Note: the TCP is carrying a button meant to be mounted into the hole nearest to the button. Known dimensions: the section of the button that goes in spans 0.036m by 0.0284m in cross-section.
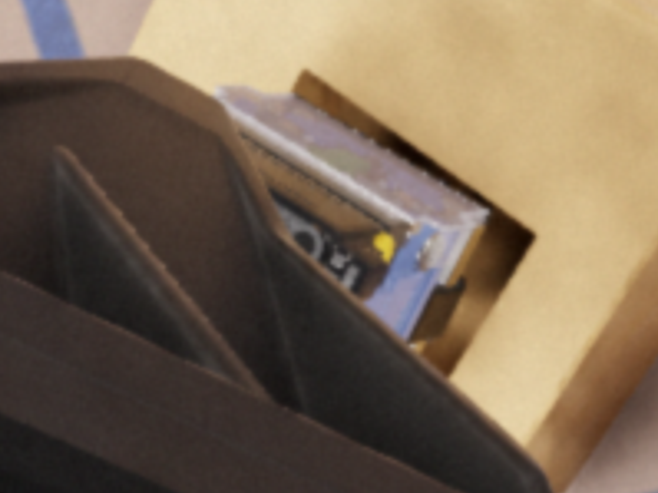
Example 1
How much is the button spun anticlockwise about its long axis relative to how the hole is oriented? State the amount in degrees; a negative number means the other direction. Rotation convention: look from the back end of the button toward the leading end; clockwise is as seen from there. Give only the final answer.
+5

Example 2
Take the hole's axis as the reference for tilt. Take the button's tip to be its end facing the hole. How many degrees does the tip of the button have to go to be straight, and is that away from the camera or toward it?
3°, toward the camera

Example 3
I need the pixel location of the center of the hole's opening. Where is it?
[358, 243]

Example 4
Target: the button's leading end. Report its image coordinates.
[346, 242]

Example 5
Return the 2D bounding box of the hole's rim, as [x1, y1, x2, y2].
[206, 66, 537, 430]

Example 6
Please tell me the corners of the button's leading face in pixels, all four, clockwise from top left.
[289, 88], [504, 216], [407, 405], [208, 265]

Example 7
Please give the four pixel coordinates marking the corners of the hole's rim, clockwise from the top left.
[303, 66], [537, 235], [417, 430], [206, 251]

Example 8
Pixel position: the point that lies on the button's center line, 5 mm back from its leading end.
[327, 245]

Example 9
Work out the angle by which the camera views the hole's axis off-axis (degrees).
31

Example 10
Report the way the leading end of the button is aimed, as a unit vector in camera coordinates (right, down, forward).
[0.66, 0.02, 0.75]

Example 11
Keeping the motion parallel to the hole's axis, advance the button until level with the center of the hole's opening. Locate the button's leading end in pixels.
[354, 241]

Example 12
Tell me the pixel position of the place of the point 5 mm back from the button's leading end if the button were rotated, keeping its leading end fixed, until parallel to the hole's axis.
[326, 246]
